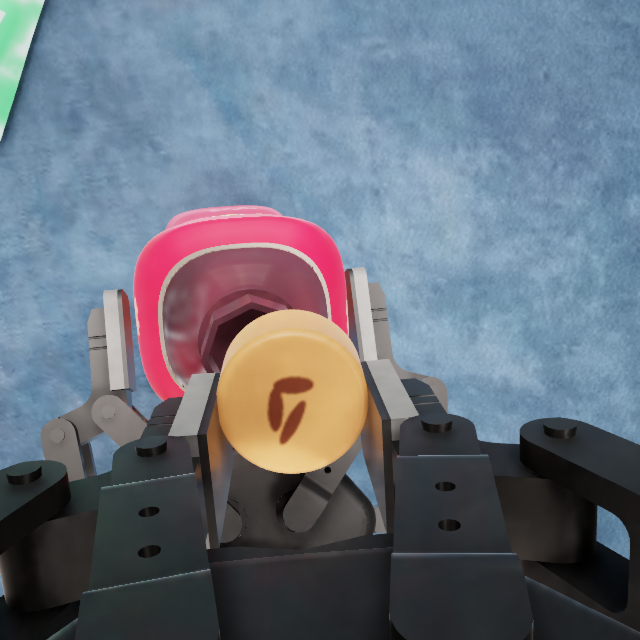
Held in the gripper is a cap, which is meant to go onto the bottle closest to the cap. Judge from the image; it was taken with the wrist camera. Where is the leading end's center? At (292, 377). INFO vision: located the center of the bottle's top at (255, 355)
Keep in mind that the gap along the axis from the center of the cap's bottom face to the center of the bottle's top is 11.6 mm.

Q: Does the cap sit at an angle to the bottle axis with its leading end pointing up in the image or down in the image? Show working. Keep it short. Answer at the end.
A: Leading end at (292, 377)
10 mm back along its center line: (292, 391)
If it were straight, that would be at (297, 389)
The difference has a component of 2.4 px down in the image
At about 4.75 px/mm, that's 2.4 / 4.75 = 0.5 mm
Its rear end leans asin(0.5 / 10) = 3° that way, so its leading end points up in the image
=> up

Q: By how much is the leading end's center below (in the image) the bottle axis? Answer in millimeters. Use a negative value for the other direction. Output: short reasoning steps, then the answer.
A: Leading end at (292, 377), bottle at (255, 355)
Gap along the axis ≈ 11.6 mm
Pushed straight on, it lands at (286, 365)
Its miss has a component of 10.5 px down in the image
Scale that way ≈ 4.22 px/mm
Offset = 10.5 / 4.22 = 2.5 mm
=> +2.5

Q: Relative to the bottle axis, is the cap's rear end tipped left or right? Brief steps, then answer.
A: Leading end at (292, 377)
10 mm back along its center line: (292, 391)
If it were straight, that would be at (297, 389)
The difference has a component of 5.1 px left
At about 4.87 px/mm, that's 5.1 / 4.87 = 1.0 mm
Its rear end leans asin(1.0 / 10) = 6° that way, so its leading end points right
=> left

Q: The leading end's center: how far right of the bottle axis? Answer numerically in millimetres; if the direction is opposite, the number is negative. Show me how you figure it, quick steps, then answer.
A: Leading end at (292, 377), bottle at (255, 355)
Gap along the axis ≈ 11.6 mm
Pushed straight on, it lands at (286, 365)
Its miss has a component of 30.7 px right
Scale that way ≈ 4.32 px/mm
Offset = 30.7 / 4.32 = 7.1 mm
=> +7.1
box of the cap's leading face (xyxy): [221, 308, 361, 443]
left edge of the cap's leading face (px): (221, 377)
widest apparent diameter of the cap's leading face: 140 px
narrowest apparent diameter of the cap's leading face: 133 px
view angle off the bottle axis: 13°
